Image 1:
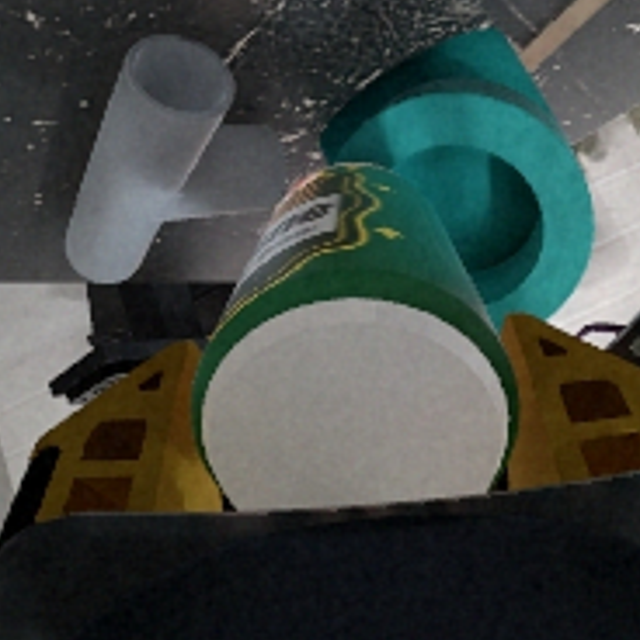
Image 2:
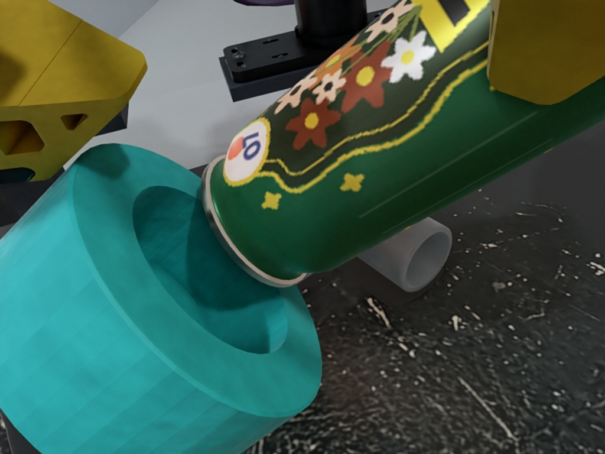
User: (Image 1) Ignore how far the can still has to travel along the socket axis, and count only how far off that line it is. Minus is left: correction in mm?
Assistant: 30 mm
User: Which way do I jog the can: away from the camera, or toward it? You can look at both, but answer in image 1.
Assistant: toward
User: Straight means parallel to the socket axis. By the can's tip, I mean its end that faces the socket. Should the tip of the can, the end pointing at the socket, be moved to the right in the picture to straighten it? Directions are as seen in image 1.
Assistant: Yes
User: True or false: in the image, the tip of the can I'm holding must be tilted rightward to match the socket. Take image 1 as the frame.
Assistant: True
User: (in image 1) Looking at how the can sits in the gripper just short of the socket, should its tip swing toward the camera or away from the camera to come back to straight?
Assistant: Its tip should swing 10° toward the camera.
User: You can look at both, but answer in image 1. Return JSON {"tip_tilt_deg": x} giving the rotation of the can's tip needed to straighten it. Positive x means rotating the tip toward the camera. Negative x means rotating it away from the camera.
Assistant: {"tip_tilt_deg": 10}
